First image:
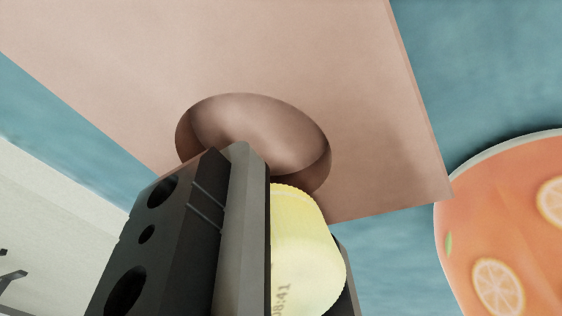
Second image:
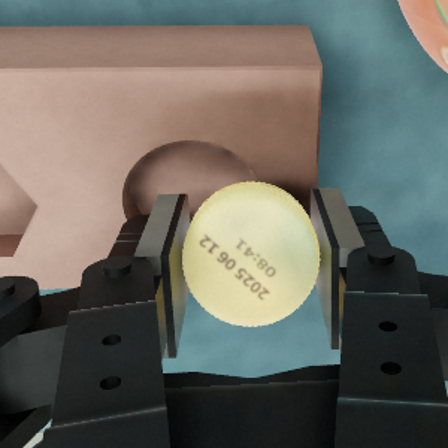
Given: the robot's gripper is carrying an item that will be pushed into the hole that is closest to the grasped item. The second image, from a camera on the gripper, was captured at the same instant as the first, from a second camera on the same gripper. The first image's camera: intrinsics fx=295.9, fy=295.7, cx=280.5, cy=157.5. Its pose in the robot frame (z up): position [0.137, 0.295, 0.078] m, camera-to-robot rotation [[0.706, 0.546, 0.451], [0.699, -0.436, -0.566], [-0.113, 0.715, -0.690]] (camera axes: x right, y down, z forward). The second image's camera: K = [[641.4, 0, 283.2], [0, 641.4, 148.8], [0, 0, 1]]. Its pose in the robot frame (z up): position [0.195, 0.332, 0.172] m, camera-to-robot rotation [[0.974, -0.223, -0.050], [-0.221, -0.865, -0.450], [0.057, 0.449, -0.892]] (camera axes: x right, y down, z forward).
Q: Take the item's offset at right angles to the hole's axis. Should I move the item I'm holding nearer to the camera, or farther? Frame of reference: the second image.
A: I should move it nearer.
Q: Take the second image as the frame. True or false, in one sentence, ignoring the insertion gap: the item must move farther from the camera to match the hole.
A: False, it must not move farther from the camera.
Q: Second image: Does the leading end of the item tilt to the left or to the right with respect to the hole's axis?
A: Right
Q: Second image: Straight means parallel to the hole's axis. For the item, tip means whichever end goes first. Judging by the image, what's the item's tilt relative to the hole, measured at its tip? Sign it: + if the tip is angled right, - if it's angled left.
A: 2°
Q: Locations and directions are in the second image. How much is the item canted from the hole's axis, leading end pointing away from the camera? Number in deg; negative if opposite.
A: 24
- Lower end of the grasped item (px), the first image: [259, 235]
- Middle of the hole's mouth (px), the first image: [252, 159]
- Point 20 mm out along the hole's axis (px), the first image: [232, 241]
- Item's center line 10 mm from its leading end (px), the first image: [268, 270]
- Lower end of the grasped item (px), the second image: [251, 244]
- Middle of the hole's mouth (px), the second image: [192, 202]
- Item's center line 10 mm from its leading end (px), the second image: [251, 253]
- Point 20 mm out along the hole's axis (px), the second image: [186, 250]
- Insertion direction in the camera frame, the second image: [-0.06, -0.45, 0.89]
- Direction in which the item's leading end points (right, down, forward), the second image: [-0.05, -0.05, 1.00]
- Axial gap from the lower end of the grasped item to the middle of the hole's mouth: 9.7 mm
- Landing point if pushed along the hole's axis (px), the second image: [250, 222]
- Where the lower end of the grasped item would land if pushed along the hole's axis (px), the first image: [265, 201]
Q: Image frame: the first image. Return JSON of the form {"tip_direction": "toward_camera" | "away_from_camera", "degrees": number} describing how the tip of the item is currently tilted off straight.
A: {"tip_direction": "away_from_camera", "degrees": 17}
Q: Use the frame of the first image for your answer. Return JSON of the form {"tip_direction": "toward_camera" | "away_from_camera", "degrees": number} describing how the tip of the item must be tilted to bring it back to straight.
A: {"tip_direction": "toward_camera", "degrees": 17}
